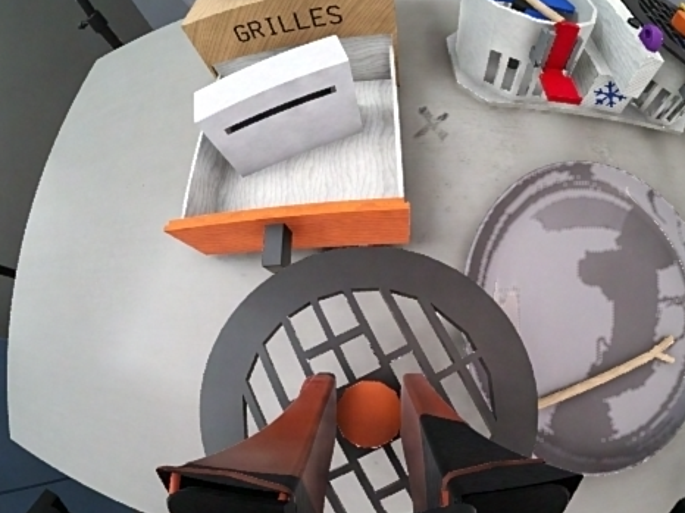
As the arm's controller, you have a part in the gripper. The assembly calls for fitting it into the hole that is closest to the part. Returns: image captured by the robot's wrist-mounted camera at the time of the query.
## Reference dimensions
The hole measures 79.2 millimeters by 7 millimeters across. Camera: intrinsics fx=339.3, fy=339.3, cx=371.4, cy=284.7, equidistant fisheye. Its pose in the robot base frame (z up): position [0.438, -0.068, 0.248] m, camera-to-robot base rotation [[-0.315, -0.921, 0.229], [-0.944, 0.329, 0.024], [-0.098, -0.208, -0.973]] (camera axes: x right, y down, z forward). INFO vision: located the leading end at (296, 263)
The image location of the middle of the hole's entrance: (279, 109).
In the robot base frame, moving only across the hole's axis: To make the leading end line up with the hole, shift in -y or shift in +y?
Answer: -y
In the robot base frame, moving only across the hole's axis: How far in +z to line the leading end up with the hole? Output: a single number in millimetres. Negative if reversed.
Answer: -31.7
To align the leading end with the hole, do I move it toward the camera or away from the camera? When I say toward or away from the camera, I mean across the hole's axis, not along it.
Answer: away
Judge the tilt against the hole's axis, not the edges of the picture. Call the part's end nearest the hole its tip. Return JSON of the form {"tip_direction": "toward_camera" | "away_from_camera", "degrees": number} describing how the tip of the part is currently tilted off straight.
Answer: {"tip_direction": "away_from_camera", "degrees": 6.1}
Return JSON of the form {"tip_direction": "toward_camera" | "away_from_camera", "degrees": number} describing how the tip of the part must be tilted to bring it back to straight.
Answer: {"tip_direction": "toward_camera", "degrees": 6.1}
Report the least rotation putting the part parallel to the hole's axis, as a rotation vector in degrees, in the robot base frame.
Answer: [0, -4, -9]
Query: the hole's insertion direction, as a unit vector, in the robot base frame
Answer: [1.00, 0.00, 0.00]
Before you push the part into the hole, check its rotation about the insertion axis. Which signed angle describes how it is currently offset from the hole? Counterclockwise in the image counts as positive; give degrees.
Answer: -9.0°
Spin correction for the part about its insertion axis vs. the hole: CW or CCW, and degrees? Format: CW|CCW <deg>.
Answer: CCW 9.0
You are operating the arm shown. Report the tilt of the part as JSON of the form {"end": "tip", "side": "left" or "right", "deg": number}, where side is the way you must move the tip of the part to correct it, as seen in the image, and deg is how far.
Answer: {"end": "tip", "side": "right", "deg": 8.3}
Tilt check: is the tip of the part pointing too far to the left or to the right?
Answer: left
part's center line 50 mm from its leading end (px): (342, 361)
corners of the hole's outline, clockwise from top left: (228, 127), (329, 86), (331, 93), (232, 132)
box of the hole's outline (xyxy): [228, 86, 331, 132]
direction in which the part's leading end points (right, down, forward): [-0.45, -0.84, 0.30]
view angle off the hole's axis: 43.7 degrees
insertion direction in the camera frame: [-0.32, -0.92, 0.23]
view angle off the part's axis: 63.4 degrees
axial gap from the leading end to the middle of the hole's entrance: 131.6 mm
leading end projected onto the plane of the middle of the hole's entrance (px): (254, 83)
